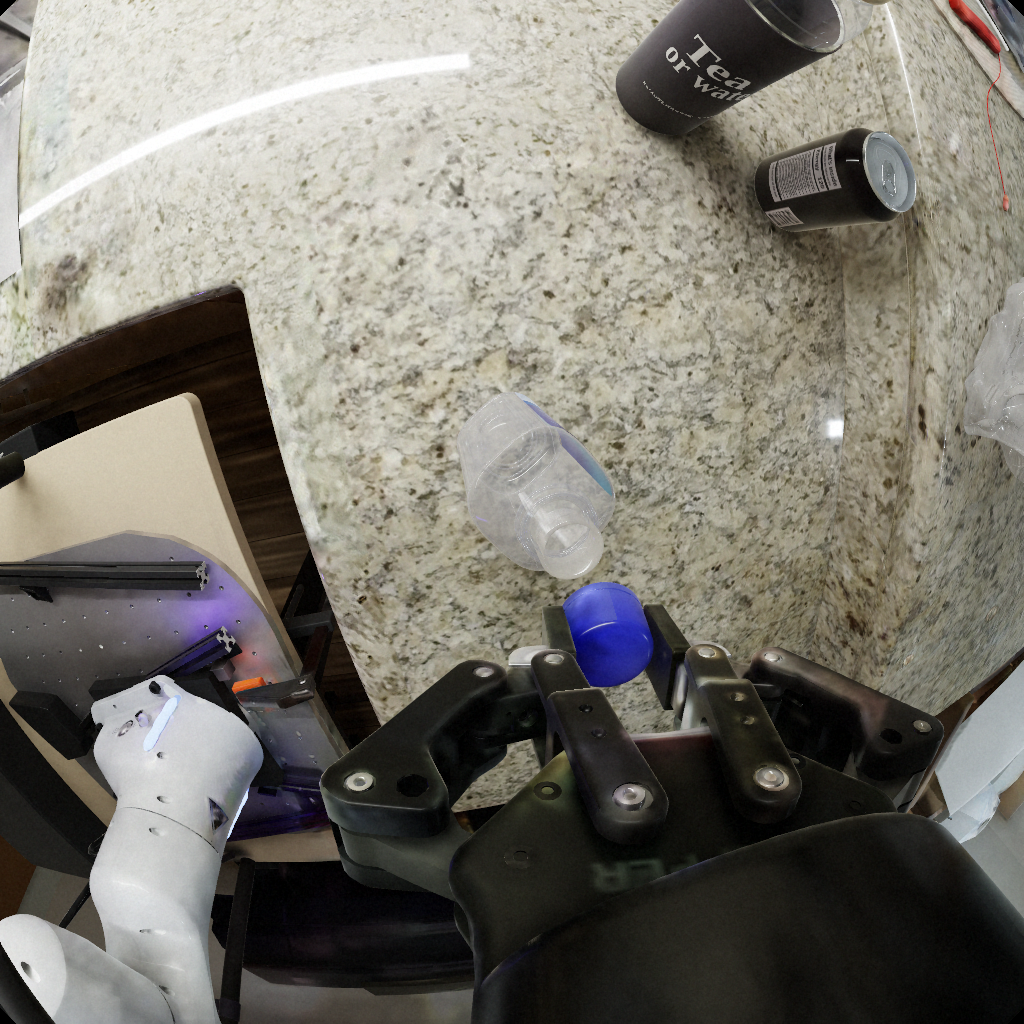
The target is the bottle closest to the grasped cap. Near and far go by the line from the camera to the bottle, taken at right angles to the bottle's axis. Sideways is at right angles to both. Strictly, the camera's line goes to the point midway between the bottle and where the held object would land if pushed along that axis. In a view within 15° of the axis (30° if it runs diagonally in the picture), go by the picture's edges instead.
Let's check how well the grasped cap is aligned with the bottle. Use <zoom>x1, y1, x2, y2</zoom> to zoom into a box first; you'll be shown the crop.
<zoom>470, 480, 720, 730</zoom>
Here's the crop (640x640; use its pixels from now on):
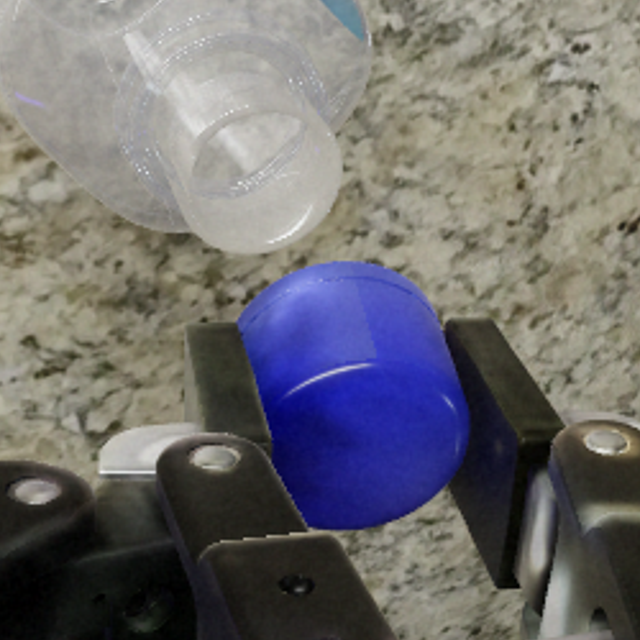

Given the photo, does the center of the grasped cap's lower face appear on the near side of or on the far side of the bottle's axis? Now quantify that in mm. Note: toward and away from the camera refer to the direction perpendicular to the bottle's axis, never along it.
Far side, 19 mm

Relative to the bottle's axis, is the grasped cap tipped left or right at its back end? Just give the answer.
Left

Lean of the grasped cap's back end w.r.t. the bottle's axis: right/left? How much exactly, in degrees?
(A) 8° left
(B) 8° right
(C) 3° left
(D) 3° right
A

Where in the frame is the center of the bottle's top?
(261, 180)

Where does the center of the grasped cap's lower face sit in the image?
(333, 351)

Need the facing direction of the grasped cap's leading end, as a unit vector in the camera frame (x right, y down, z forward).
[0.00, -0.41, 0.91]

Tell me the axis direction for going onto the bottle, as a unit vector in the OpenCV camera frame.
[-0.15, -0.37, 0.92]

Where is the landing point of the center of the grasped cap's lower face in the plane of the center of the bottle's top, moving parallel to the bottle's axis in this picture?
(295, 280)
